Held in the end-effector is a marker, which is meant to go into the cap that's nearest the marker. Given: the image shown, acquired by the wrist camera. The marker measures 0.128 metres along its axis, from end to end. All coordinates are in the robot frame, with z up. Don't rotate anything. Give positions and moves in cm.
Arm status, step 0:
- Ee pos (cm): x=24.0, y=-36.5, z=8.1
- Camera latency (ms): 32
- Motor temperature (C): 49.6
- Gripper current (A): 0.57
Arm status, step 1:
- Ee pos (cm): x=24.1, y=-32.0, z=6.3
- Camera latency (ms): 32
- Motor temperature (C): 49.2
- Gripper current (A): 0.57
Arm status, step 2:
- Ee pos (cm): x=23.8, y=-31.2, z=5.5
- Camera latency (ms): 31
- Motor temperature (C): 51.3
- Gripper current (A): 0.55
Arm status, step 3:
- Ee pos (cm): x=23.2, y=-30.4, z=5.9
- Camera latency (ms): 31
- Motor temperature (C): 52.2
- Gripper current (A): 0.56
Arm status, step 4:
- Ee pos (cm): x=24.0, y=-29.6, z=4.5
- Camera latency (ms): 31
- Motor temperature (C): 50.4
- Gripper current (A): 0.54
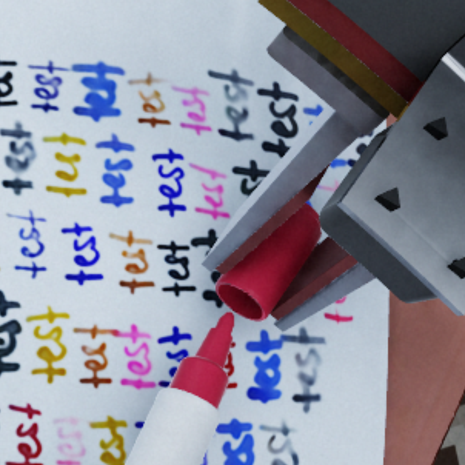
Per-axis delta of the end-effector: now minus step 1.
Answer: x=-0.1, y=2.4, z=-1.8

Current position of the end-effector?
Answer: x=24.0, y=-29.6, z=4.5
